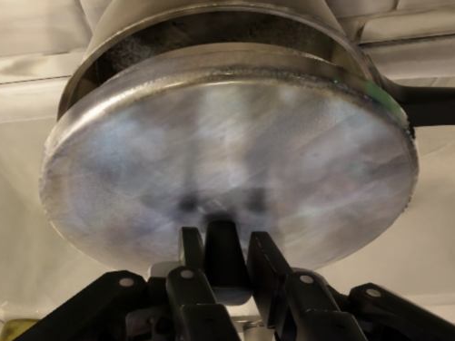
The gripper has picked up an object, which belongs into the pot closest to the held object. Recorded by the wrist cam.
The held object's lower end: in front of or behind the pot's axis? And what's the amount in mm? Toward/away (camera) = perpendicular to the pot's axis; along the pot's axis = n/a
In front, 11 mm

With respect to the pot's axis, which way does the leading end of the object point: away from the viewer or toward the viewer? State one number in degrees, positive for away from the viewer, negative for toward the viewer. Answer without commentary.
1

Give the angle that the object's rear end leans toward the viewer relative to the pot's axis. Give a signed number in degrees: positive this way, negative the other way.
1
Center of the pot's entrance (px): (214, 148)
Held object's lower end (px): (218, 175)
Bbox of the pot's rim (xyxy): [62, 9, 375, 222]
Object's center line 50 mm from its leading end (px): (223, 274)
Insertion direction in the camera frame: [0.01, -0.86, 0.50]
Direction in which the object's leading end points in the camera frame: [0.02, -0.85, 0.53]
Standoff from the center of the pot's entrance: 25 mm
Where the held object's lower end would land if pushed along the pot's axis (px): (215, 134)
